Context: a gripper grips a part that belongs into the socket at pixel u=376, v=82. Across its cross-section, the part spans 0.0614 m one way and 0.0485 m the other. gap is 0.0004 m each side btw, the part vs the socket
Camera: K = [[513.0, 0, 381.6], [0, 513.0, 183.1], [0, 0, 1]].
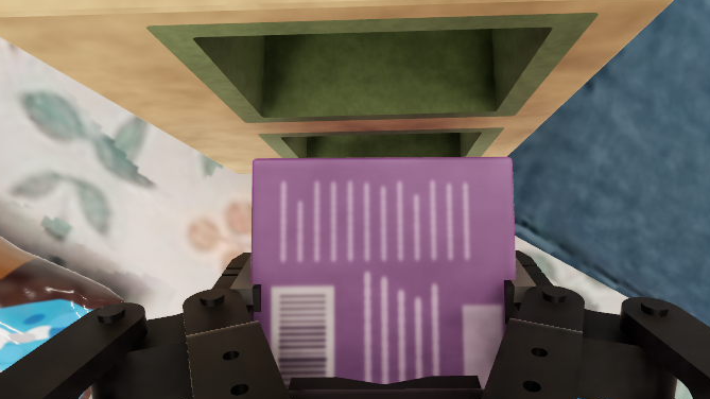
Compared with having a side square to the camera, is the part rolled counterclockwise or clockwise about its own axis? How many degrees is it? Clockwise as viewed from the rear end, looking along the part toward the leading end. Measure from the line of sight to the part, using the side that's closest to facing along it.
clockwise, 1 degree
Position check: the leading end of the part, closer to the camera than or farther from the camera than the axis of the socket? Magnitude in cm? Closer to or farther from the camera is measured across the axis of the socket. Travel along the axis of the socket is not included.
farther, 3.46 cm
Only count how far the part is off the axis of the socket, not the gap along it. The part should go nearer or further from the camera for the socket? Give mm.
Nearer, 34.6 mm.
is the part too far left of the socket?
no
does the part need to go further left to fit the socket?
yes
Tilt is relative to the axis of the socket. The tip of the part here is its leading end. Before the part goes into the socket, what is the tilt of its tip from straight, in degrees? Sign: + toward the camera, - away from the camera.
+4°
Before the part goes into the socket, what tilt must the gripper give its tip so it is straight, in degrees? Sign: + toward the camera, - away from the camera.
-4°
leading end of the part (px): (380, 169)
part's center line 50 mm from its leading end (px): (382, 351)
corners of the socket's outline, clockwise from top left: (191, 37), (554, 26), (496, 111), (262, 117)
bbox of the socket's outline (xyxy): [191, 26, 554, 117]
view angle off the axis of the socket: 70 degrees
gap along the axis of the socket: 1.29 cm
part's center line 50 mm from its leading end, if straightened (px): (384, 353)
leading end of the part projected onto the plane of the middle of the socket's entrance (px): (379, 124)
